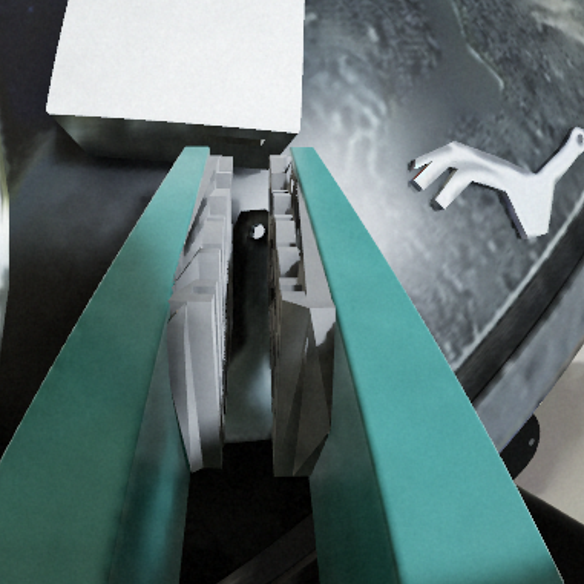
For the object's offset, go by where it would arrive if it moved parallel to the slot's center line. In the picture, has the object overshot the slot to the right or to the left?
It has overshot to the right.
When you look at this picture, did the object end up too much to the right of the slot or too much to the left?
right
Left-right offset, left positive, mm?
-6 mm
